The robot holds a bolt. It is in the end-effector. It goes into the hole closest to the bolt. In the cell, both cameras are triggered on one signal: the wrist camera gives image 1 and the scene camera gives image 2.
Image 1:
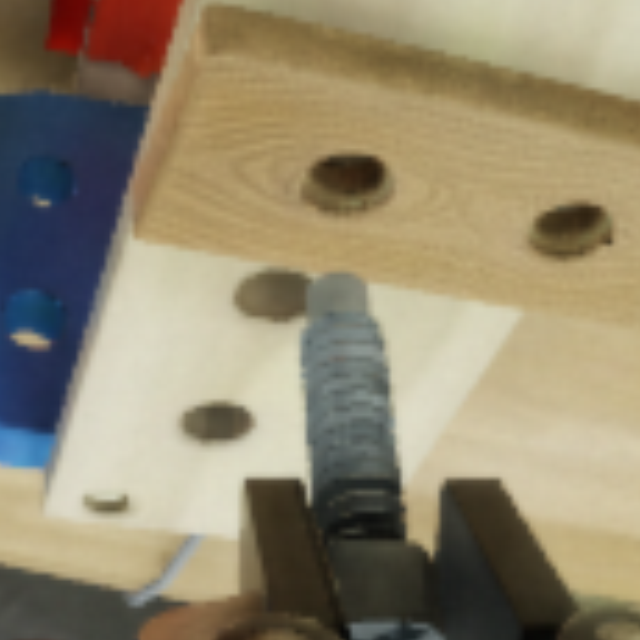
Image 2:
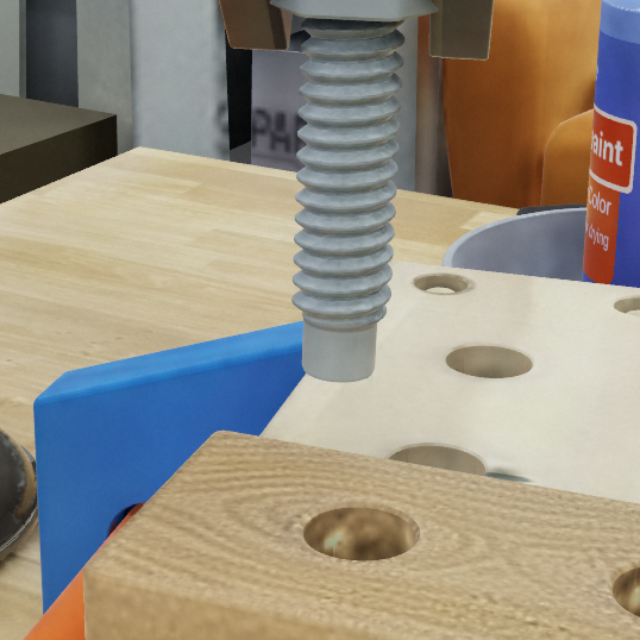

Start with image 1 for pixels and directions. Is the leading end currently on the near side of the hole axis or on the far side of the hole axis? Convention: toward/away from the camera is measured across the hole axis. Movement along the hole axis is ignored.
near side
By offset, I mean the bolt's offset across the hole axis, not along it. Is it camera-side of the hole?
Yes.
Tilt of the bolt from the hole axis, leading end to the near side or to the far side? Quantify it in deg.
1.0 deg to the far side
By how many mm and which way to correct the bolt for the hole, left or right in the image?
2.7 mm right
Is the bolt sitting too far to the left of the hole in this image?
Yes
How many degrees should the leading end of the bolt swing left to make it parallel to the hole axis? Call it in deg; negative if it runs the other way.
-1.2
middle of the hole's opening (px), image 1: (347,187)
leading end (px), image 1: (336,289)
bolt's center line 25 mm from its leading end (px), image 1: (352,450)
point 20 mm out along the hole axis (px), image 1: (358,300)
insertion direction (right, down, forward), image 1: [0.03, -0.80, 0.60]
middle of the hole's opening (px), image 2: (359,530)
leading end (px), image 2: (338,370)
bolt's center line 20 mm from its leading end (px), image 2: (345,203)
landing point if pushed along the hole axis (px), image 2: (334,522)
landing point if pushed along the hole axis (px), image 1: (327,179)
